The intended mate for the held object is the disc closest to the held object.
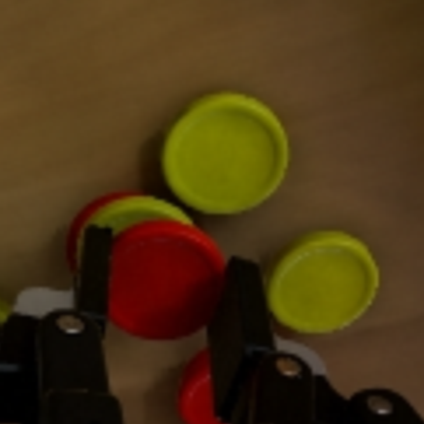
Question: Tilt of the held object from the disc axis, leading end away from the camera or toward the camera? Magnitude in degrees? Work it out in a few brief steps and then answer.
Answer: If it were straight, the held object would be seen about 35° from end-on
It's seen about 31° from end-on
Its tail end leans 35 - 31 = 4° toward the camera, so its leading end points away from the camera
Final answer: Away, 4°
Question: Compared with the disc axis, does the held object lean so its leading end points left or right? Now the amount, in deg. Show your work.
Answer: Leading end at (160, 275)
10 mm back along its center line: (161, 298)
If it were straight, that would be at (162, 300)
The difference has a component of 1.2 px left
At about 4.32 px/mm, that's 1.2 / 4.32 = 0.3 mm
Its tail end leans asin(0.3 / 10) = 2° that way, so its leading end points right
Final answer: Right, 2°
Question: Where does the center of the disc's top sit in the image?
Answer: (139, 260)
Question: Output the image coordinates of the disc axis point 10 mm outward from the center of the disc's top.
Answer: (140, 283)
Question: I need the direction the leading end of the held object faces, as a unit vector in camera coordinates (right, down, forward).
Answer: [-0.06, -0.37, 0.93]
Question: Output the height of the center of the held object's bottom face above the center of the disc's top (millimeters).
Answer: 10.0 mm
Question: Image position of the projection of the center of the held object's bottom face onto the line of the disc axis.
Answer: (140, 283)
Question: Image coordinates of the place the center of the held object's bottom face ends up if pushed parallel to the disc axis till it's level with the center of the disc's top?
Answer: (159, 253)
